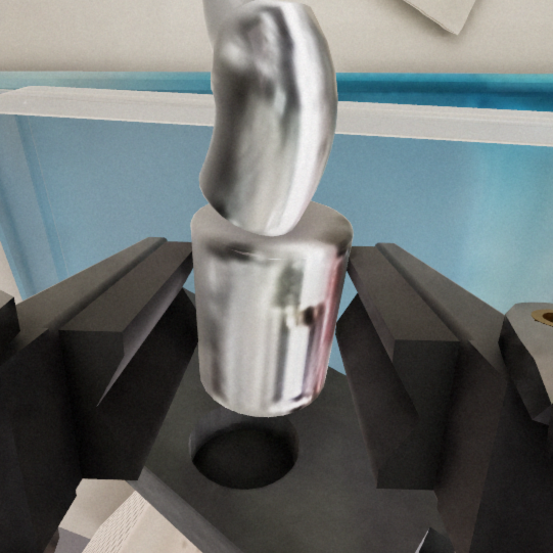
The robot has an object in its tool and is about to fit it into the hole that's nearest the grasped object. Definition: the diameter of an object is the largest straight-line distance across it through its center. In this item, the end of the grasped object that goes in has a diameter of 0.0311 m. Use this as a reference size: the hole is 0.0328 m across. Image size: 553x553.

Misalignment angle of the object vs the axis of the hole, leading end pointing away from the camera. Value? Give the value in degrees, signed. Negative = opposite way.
+1
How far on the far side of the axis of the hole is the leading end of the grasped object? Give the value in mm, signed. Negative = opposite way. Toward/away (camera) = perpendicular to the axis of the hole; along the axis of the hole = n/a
-5.5
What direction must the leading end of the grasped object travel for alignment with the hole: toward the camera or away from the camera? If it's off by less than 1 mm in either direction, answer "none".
away
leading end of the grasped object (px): (263, 372)
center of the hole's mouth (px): (244, 441)
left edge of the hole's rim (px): (189, 439)
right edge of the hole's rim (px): (299, 444)
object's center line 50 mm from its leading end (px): (276, 170)
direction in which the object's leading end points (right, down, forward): [-0.06, 0.82, 0.57]
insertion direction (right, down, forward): [-0.07, 0.82, 0.57]
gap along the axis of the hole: 32.3 mm
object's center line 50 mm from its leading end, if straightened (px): (276, 170)
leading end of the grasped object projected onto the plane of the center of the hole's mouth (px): (257, 457)
